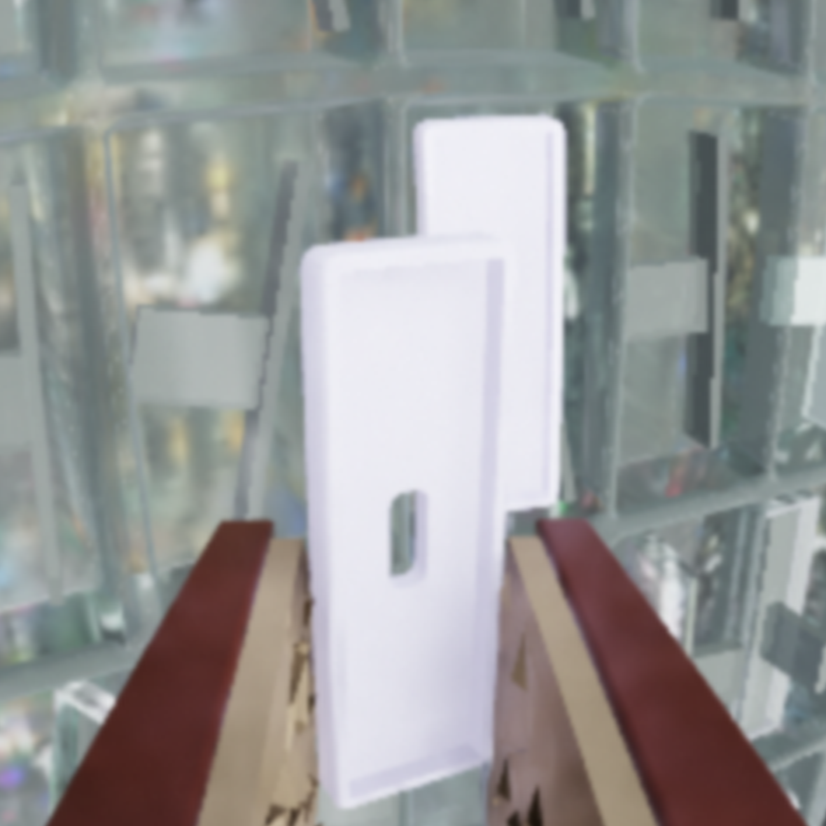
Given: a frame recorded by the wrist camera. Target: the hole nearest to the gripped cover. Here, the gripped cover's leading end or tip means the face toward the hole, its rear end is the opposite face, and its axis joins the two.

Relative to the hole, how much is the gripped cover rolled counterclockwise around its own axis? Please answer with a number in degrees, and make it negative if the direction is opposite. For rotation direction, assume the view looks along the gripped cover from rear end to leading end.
-1
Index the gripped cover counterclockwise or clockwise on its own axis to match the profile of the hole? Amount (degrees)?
Counterclockwise, 1 degree
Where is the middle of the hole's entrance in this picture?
[267, 373]
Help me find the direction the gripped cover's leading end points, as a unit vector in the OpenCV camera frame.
[-0.45, -0.44, 0.78]
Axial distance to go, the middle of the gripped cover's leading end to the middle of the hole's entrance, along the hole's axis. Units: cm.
2.2 cm
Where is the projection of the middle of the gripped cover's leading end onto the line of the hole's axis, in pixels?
[399, 468]
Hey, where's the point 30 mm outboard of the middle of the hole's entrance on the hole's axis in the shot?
[467, 517]
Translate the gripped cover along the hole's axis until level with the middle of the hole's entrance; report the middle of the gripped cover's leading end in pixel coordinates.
[267, 422]
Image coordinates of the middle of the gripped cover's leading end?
[396, 529]
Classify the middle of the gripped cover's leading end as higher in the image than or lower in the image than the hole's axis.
Lower
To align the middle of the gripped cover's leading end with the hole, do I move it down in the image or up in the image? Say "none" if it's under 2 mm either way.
Up
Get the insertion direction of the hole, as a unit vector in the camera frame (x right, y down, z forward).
[-0.45, -0.44, 0.78]
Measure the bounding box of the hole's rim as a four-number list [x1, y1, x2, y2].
[107, 97, 394, 636]
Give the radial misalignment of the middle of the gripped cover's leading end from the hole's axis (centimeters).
0.4 cm
